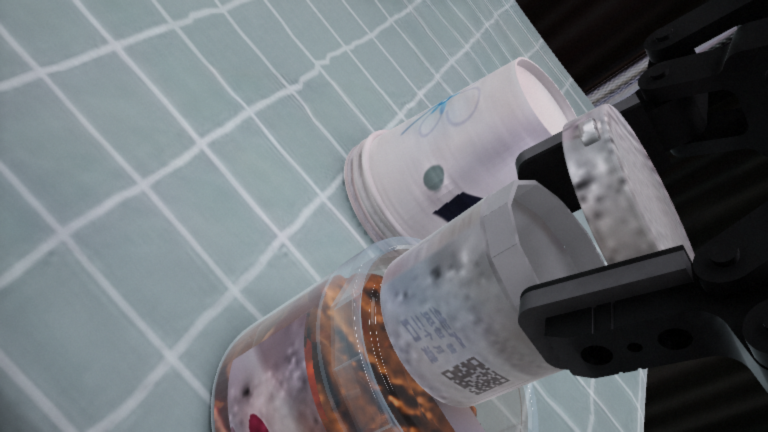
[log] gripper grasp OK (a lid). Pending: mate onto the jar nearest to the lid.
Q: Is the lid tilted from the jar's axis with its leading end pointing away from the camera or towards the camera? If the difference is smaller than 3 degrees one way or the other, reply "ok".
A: towards
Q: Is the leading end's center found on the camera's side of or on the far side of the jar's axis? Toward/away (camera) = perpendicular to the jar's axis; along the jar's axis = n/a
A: camera's side
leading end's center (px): (615, 223)
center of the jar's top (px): (567, 259)
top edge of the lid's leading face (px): (568, 122)
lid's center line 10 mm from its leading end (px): (654, 206)
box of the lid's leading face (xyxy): [561, 123, 665, 329]
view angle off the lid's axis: 79 degrees
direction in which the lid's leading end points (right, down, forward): [-0.80, 0.40, 0.46]
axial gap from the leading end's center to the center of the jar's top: 16.1 mm
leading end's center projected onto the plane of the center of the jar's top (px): (560, 252)
